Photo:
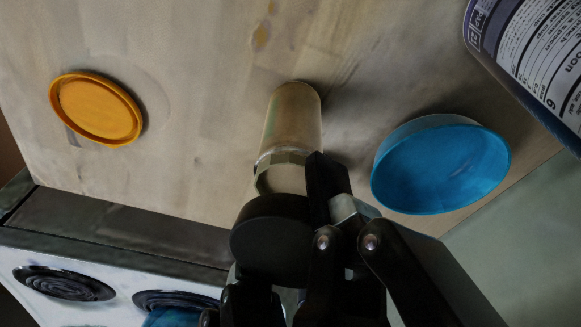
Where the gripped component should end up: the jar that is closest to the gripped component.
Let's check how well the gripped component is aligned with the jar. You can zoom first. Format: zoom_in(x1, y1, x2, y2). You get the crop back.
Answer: zoom_in(180, 57, 450, 327)
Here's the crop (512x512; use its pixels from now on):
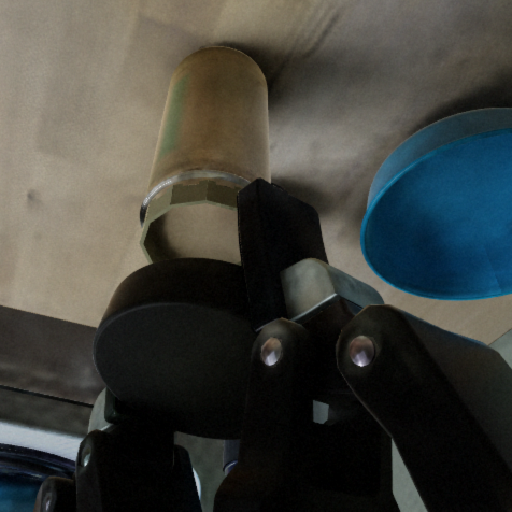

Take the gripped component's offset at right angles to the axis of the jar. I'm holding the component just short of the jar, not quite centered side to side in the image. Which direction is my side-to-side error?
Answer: Rightward.

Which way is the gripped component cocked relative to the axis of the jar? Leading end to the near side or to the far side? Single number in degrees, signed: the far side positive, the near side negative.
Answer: 6

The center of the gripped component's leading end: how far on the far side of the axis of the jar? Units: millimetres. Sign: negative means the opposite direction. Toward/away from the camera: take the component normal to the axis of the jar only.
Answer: -23.9

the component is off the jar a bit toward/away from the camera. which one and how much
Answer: toward, 23.9 mm

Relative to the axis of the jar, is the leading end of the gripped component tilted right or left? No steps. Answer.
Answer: right

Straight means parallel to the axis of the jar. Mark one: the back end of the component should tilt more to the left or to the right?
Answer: right
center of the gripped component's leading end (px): x=210, y=332
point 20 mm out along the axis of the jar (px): x=200, y=296
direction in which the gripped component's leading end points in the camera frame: [0.20, -0.60, 0.78]

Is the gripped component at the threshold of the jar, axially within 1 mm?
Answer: no
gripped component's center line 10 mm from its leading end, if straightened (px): x=207, y=371
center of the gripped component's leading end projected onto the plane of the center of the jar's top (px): x=219, y=197
